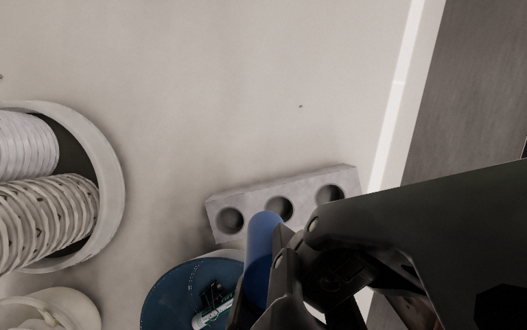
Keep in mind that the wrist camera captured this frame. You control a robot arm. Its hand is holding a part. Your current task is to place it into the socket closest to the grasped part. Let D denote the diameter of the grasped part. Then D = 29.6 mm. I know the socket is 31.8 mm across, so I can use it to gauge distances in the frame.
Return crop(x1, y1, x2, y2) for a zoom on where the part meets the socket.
crop(210, 150, 340, 280)
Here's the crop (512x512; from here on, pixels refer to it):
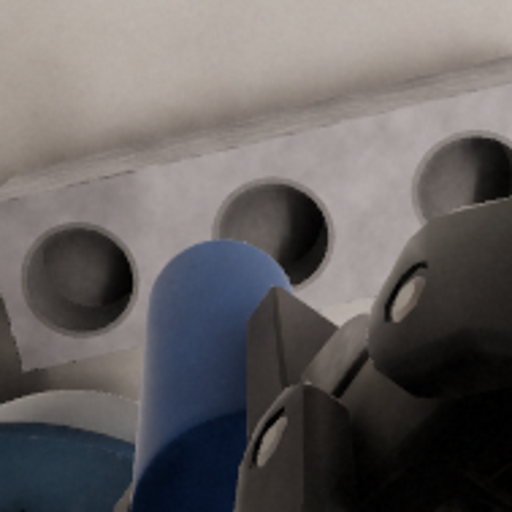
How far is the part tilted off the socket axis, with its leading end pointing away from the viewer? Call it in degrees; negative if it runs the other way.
0
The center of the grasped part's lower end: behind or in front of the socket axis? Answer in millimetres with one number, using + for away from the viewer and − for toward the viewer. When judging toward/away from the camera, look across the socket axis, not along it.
-8
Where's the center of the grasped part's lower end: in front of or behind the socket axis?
in front
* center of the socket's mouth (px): (273, 237)
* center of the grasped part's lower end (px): (221, 309)
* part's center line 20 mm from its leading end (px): (228, 359)
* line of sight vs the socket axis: 19°
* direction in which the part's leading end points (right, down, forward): [-0.05, -0.10, 0.99]
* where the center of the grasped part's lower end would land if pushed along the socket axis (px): (230, 210)
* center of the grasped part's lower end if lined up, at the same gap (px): (282, 347)
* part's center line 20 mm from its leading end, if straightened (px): (216, 359)
